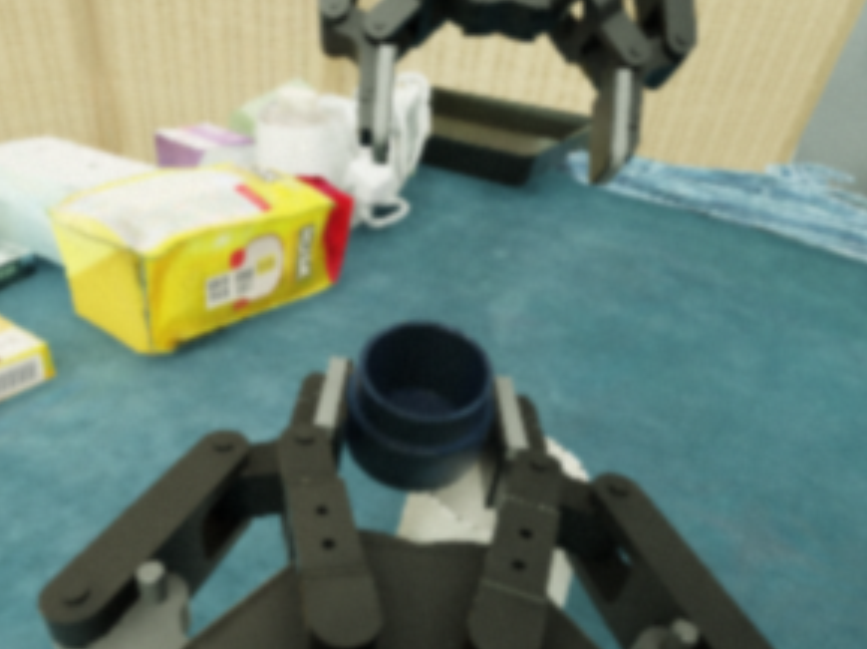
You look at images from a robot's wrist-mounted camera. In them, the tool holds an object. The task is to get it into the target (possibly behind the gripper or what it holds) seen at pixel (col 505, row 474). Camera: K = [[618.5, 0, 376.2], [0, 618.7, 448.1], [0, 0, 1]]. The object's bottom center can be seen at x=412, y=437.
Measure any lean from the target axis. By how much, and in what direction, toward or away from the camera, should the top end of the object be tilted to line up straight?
14° away from the camera
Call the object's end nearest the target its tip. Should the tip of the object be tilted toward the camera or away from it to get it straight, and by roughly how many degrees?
Toward the camera, 14°
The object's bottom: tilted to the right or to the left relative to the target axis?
Left
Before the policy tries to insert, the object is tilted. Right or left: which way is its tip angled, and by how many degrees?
Left, 3 degrees
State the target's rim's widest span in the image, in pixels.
171 px
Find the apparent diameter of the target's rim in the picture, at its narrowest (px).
107 px
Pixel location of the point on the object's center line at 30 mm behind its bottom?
x=425, y=370
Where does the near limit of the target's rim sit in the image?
x=497, y=534
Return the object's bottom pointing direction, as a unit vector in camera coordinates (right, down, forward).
[-0.07, 0.58, 0.81]
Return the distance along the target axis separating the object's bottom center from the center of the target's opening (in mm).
8.8 mm
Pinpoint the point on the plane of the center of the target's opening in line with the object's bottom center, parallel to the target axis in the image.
x=409, y=459
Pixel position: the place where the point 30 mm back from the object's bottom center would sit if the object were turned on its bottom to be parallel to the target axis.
x=425, y=352
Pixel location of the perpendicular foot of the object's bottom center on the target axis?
x=511, y=453
